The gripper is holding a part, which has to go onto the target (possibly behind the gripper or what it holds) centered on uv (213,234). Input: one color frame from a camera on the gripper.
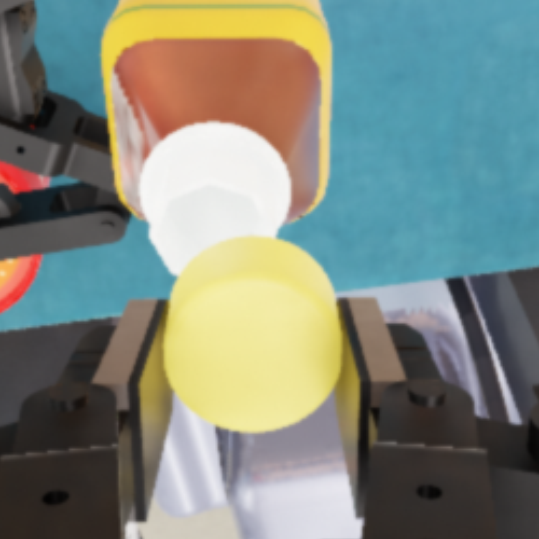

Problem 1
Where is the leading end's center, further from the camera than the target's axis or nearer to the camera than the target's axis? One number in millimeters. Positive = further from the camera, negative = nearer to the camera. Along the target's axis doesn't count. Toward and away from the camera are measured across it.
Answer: 4.6
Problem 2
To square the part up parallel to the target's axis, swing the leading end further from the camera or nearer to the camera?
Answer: Nearer
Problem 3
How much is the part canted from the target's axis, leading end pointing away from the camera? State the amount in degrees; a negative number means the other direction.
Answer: 10
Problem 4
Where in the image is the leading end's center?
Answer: (253,313)
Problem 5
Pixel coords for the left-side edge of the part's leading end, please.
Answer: (168,310)
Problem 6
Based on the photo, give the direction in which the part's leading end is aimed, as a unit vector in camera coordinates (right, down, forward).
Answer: [-0.05, -0.37, 0.93]
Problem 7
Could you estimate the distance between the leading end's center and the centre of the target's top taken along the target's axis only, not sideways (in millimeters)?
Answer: 20.3
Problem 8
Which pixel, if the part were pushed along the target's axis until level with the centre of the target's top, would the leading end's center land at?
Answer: (252,254)
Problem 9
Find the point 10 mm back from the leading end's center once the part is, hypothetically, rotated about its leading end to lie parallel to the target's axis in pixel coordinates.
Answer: (253,346)
